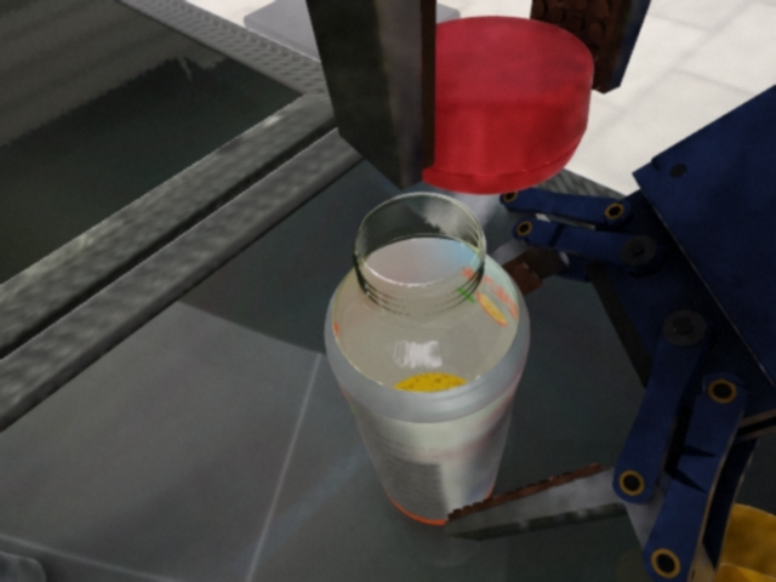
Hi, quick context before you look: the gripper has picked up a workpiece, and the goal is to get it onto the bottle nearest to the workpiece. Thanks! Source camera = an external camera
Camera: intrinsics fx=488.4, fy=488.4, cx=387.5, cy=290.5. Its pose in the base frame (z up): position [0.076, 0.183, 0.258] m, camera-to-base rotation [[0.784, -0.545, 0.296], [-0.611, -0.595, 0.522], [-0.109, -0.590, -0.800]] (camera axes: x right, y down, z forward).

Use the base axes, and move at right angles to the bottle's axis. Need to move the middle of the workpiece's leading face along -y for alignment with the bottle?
no
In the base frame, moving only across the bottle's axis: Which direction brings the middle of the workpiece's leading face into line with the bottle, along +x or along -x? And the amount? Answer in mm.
-x, 16.6 mm
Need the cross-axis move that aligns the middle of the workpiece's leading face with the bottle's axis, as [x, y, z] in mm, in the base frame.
[-16.6, 2.4, 0.0]
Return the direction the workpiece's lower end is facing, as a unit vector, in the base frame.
[-0.07, -0.03, -1.00]
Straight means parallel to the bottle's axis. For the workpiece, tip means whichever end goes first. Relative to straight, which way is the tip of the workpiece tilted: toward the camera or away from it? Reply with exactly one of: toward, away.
toward
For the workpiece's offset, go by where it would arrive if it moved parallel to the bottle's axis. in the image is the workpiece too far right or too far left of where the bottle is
too far right
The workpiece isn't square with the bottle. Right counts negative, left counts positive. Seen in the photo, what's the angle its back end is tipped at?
-1.7°
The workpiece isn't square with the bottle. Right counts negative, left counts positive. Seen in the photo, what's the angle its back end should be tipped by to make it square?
1.7°
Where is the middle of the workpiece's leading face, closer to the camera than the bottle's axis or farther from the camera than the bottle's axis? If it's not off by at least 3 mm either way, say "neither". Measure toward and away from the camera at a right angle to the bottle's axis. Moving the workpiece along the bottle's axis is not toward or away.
farther
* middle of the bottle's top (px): (417, 236)
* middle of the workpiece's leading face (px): (480, 141)
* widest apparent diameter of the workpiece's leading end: 183 px
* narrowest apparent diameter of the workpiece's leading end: 103 px
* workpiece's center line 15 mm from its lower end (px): (486, 70)
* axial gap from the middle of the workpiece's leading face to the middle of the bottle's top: 18.5 mm
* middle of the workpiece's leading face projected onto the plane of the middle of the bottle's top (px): (477, 206)
